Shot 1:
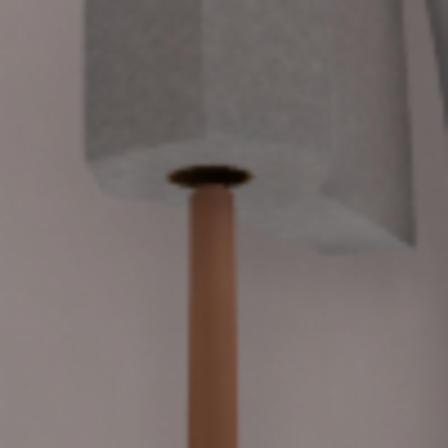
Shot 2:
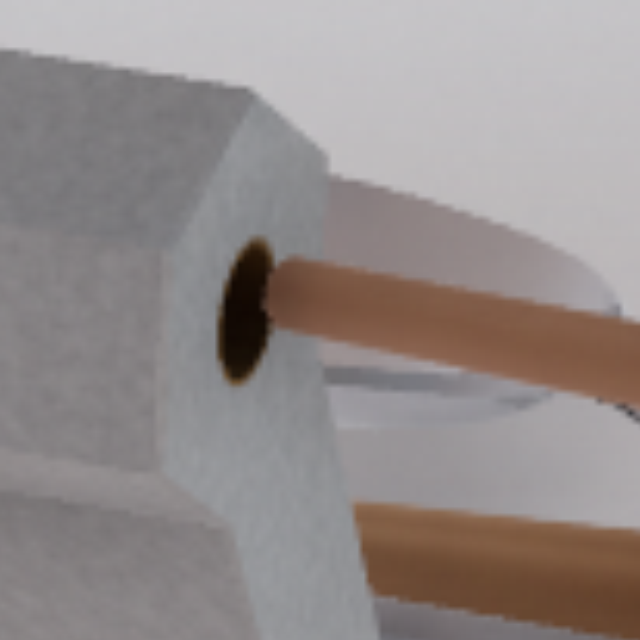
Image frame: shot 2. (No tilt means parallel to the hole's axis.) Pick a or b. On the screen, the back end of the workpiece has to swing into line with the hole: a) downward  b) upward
b
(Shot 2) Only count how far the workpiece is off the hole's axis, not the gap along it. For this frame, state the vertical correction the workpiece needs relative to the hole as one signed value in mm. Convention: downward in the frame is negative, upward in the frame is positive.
-1.6 mm
